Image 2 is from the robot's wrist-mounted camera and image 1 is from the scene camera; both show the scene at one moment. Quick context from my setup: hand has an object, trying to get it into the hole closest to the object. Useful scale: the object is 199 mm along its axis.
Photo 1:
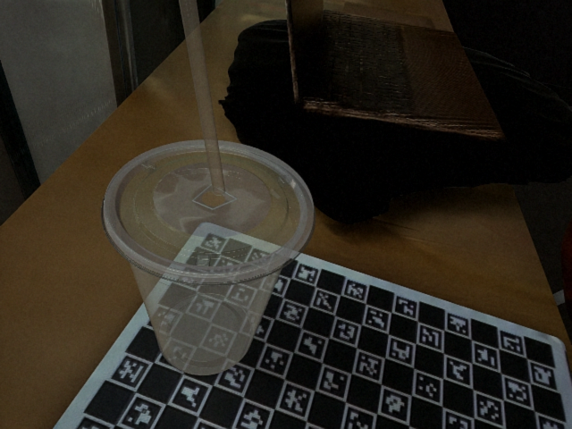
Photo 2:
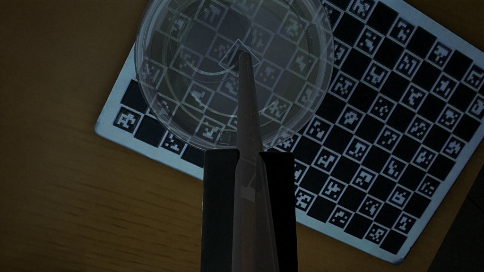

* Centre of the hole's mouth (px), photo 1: (215, 196)
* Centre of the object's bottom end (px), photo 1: (219, 191)
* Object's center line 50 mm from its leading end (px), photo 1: (204, 99)
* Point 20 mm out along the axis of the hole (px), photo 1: (216, 162)
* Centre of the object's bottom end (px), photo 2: (245, 57)
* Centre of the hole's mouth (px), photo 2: (240, 58)
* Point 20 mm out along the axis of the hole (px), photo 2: (247, 64)
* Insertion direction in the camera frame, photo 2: [-0.15, -0.29, 0.95]
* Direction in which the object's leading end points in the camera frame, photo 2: [0.00, -0.31, 0.95]
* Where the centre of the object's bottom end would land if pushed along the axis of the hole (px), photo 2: (244, 56)
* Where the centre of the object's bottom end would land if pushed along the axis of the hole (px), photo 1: (219, 195)
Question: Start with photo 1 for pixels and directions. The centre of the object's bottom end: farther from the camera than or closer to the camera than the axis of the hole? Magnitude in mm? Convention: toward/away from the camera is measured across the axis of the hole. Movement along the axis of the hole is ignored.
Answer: Farther, 1 mm
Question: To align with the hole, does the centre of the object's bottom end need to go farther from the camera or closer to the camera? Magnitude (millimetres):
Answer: Closer, 1 mm
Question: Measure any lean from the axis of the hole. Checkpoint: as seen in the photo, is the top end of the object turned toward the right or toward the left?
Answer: left
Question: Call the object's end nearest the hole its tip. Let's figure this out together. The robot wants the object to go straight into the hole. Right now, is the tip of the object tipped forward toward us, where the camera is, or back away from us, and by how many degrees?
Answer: Back away from us, 2 degrees.
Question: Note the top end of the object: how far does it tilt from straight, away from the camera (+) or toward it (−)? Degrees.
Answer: -2°
